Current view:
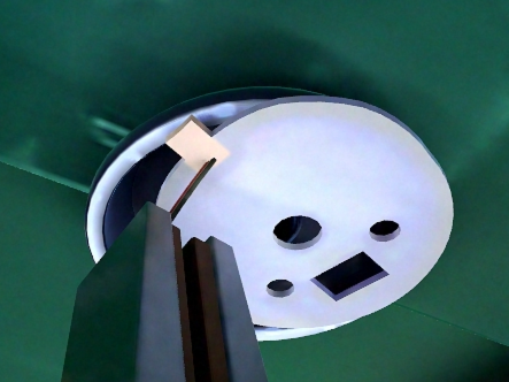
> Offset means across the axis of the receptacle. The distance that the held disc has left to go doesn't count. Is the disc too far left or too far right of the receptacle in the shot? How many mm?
Right, 6.1 mm

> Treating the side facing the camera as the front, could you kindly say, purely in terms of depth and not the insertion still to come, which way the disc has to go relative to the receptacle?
Toward the back

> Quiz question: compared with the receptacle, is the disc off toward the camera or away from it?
Toward it
